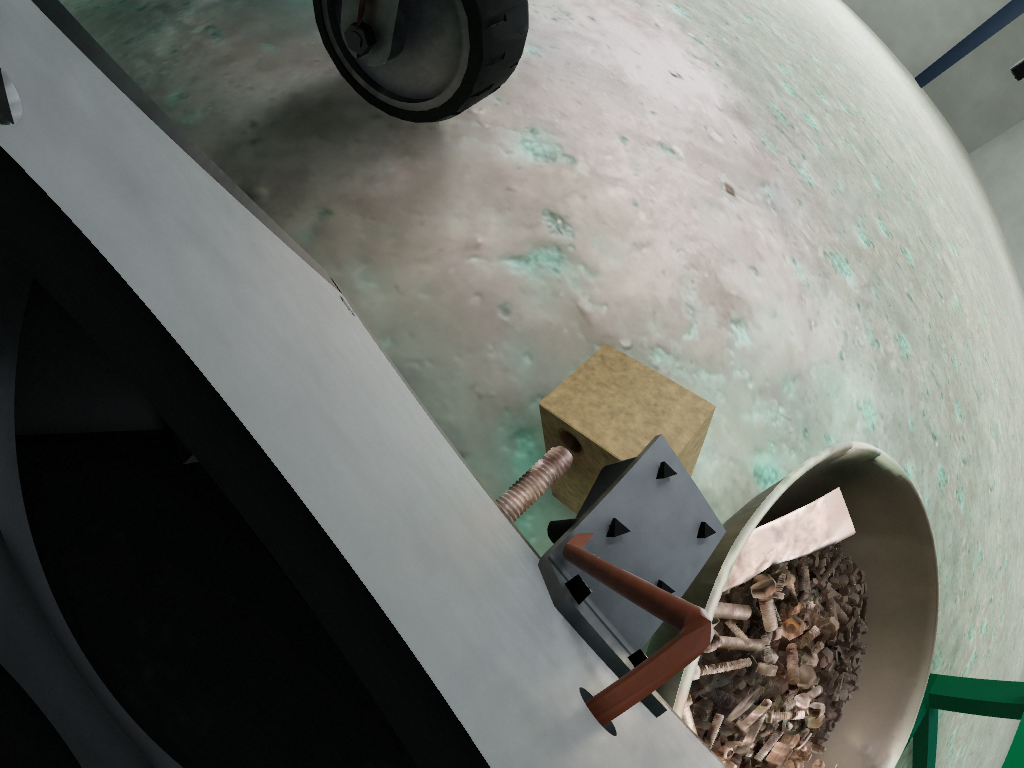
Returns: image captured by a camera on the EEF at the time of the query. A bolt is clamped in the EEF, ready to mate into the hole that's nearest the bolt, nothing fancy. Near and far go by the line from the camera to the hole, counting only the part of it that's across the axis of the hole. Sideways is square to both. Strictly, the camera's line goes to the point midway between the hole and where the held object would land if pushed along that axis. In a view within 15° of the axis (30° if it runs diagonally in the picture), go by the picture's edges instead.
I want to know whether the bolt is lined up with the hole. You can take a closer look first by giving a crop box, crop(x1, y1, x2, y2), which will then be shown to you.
crop(480, 390, 600, 510)
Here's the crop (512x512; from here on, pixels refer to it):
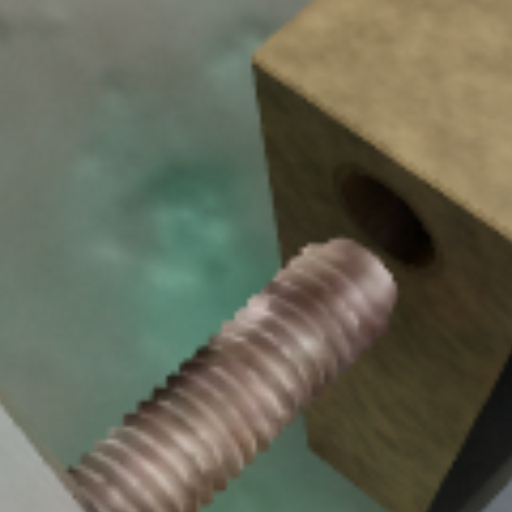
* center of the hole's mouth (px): (387, 220)
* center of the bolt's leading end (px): (363, 272)
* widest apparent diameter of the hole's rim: 126 px
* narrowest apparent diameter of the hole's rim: 50 px
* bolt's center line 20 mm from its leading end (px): (226, 403)
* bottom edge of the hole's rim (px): (431, 265)
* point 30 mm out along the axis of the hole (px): (175, 422)
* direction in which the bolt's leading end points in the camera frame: [0.70, -0.57, 0.43]
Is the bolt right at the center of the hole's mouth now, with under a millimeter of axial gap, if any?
no
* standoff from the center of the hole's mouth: 4.7 mm
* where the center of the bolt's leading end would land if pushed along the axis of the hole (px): (394, 241)
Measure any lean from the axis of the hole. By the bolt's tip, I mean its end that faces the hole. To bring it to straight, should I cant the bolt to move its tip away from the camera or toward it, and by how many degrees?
Tip toward the camera, 3.1°
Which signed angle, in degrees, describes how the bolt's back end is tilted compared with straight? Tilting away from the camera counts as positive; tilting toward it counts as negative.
-3.1°
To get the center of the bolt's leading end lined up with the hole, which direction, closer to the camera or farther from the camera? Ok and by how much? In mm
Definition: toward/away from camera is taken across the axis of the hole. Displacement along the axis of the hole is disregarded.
2.4 mm closer
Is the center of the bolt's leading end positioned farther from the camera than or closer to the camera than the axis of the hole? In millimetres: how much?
2.4 mm farther
